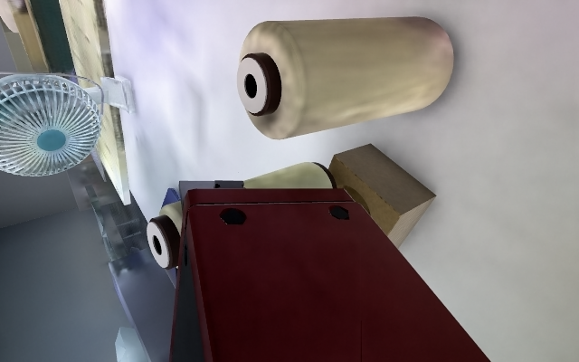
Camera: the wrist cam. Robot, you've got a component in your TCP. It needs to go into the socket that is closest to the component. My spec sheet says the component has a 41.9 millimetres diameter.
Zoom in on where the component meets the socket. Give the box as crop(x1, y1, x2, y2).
crop(80, 0, 440, 360)
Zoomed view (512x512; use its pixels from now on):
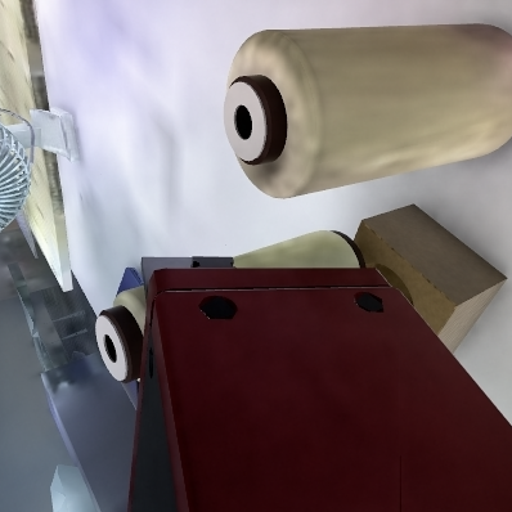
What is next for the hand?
Tilt the component's back end 7 degrees further from the camera, pivoting on its leading end. Shift the component 26.4 mm toward the bottom of the picture and 3.5 mm nearer to the camera. Then slide it straight in.
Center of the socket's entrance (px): (380, 303)
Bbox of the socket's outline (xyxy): [351, 262, 415, 342]
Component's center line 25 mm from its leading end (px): (303, 279)
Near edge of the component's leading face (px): (362, 254)
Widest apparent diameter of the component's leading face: 75 px
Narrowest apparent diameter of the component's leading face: 53 px
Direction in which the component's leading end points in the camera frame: [0.72, -0.22, 0.66]
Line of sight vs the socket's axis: 48 degrees
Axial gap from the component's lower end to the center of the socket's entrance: 14.8 mm
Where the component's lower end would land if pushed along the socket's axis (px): (357, 259)
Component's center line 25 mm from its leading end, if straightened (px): (299, 281)
